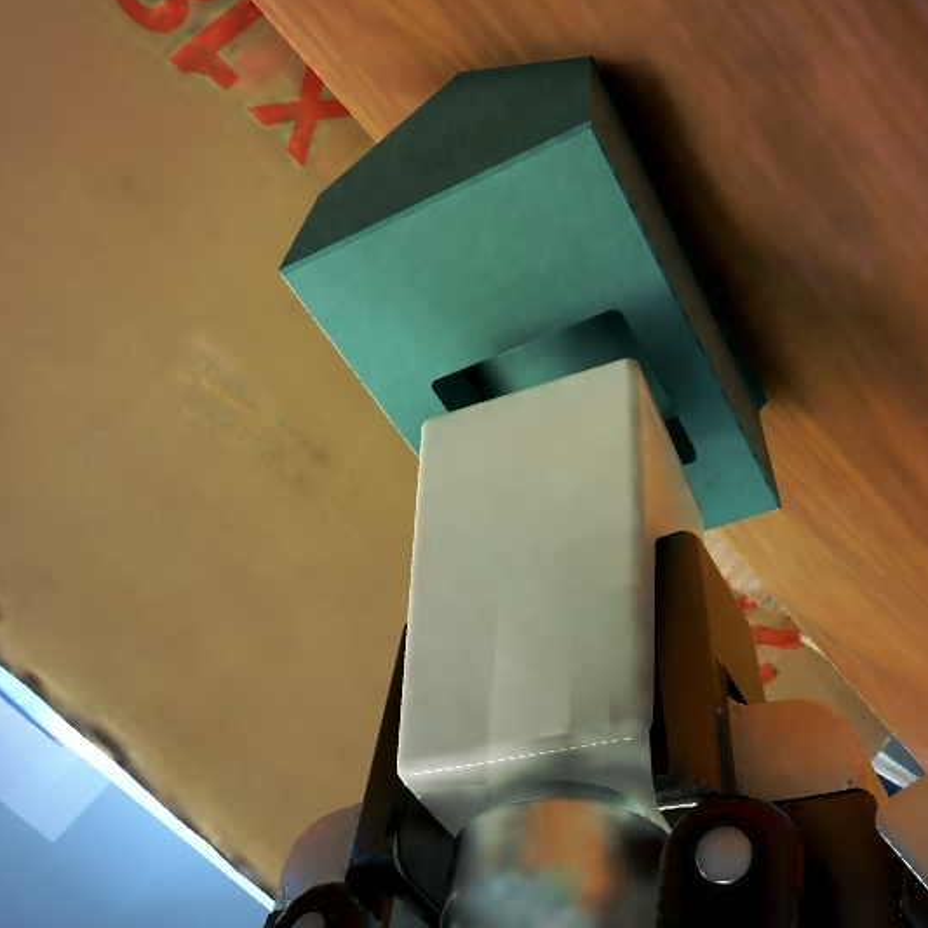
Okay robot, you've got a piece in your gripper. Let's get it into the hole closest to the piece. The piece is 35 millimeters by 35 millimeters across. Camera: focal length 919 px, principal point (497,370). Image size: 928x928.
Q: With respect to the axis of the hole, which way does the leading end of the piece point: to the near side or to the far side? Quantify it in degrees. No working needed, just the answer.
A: 1° to the near side

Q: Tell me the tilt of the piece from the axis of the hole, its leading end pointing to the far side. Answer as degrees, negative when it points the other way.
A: -1

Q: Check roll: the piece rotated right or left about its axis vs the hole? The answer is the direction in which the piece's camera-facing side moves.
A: Right

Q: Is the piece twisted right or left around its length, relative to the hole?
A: Right

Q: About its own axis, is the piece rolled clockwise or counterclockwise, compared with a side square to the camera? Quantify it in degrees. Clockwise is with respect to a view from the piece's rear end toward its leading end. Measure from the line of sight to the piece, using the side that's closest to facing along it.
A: 21° counterclockwise

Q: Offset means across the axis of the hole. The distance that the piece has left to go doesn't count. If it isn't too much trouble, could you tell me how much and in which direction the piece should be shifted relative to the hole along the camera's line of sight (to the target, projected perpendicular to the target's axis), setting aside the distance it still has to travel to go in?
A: 5 mm away from the camera

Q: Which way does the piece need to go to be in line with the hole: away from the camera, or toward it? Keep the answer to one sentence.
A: It needs to go away from the camera.

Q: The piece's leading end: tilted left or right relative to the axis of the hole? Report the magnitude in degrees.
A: 1° left

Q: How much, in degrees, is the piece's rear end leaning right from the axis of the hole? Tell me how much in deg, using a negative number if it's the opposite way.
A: 1

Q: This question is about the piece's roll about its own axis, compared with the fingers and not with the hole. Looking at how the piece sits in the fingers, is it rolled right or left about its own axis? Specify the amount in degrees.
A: 6° right

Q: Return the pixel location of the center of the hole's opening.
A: (566,422)

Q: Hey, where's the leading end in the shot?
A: (565,466)

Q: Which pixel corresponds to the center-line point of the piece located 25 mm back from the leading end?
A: (565,589)

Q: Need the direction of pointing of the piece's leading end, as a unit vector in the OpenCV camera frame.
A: [0.06, -0.60, 0.80]

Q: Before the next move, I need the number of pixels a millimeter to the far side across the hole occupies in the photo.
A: 4.4

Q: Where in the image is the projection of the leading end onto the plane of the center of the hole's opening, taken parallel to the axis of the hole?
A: (567,398)
